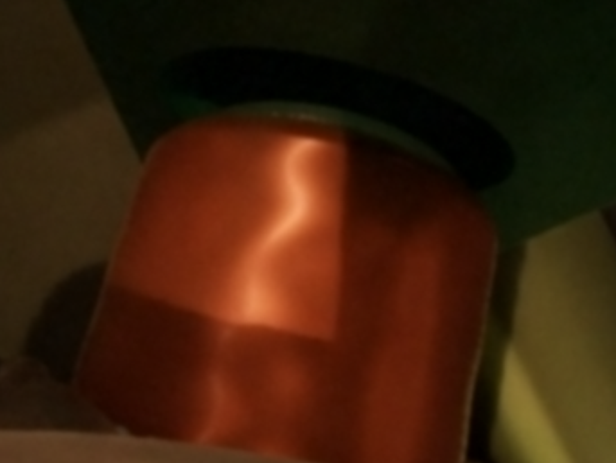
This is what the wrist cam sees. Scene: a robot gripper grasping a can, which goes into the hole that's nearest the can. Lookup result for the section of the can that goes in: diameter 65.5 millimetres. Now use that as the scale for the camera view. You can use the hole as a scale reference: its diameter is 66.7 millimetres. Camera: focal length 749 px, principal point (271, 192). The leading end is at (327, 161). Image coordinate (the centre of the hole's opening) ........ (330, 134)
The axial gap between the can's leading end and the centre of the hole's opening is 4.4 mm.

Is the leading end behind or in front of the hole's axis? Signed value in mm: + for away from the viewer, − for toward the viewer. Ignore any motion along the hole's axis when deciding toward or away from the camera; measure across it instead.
3.0
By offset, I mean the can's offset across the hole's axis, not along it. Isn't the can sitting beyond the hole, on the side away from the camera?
Yes
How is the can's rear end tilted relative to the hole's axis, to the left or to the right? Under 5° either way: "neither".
neither
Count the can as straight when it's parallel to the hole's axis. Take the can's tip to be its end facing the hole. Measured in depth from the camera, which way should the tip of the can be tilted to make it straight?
Toward the camera
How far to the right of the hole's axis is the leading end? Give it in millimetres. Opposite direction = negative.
0.8
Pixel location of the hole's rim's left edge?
(158, 90)
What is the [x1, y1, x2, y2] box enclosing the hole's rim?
[158, 47, 515, 195]
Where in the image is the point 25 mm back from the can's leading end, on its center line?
(296, 287)
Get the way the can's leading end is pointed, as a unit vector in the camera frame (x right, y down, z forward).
[0.25, -0.92, 0.31]
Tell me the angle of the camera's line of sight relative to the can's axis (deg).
68°
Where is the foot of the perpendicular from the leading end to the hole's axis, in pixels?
(325, 156)
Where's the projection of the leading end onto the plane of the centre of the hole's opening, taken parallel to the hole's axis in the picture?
(333, 140)
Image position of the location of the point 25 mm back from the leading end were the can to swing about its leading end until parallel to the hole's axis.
(294, 289)
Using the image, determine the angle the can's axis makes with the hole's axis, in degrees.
5°
